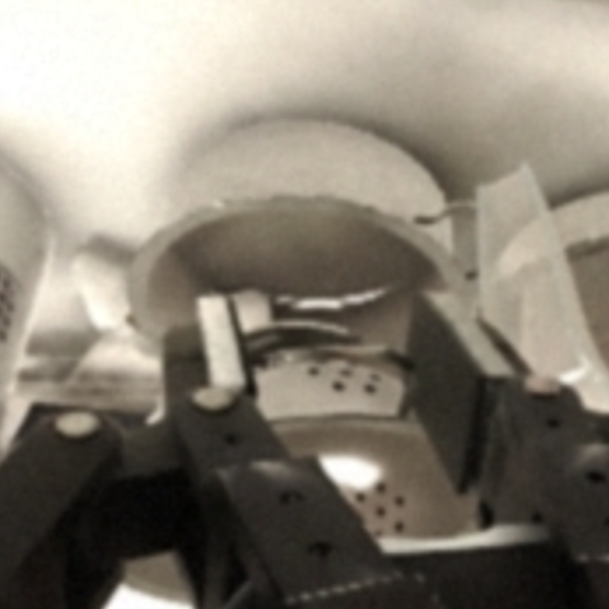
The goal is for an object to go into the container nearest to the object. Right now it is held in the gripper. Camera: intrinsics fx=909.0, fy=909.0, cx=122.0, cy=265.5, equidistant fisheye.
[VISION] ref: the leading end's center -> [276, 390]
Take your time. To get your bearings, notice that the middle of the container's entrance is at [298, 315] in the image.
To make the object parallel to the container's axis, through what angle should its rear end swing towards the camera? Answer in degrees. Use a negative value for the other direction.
-3.3

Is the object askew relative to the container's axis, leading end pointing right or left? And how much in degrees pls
Left, 10.8°

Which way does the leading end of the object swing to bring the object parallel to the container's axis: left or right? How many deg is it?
Right, 10.8°

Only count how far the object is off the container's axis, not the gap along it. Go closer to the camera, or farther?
Farther.

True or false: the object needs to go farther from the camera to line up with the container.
True

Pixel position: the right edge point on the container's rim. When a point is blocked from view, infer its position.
[453, 329]

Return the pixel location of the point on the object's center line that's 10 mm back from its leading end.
[280, 423]

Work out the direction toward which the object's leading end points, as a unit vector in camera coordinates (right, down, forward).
[0.00, -0.74, 0.67]

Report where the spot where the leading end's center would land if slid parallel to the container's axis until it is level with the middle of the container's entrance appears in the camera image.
[287, 288]
